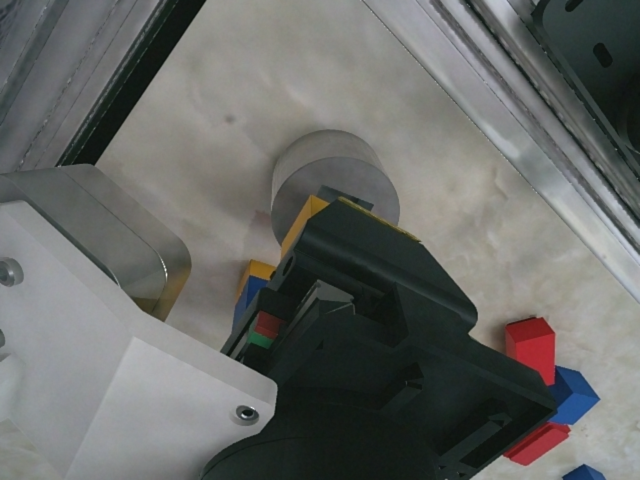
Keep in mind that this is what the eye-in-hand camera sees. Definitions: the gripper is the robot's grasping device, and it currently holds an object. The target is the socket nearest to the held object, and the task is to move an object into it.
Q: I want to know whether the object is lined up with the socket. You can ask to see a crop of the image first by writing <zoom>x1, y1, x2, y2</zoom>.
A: <zoom>240, 140, 420, 320</zoom>
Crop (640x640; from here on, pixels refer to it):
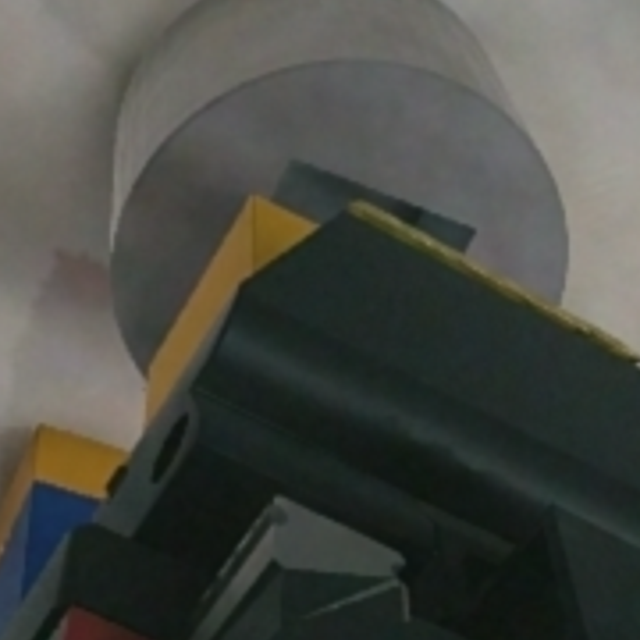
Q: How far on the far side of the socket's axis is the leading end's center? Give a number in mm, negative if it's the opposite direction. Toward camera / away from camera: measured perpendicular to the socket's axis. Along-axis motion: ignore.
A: -7.7
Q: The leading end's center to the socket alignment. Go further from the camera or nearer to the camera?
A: further
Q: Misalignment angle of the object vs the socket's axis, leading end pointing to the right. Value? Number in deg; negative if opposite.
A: +3
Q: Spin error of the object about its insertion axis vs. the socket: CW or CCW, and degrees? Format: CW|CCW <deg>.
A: CW 4
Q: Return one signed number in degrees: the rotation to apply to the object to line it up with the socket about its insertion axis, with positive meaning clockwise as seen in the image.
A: -4
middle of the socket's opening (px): (341, 279)
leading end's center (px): (298, 330)
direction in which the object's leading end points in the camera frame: [-0.02, -0.53, 0.85]
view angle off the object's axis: 31°
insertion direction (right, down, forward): [-0.08, -0.52, 0.85]
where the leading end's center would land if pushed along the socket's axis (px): (284, 247)
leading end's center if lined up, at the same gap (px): (360, 364)
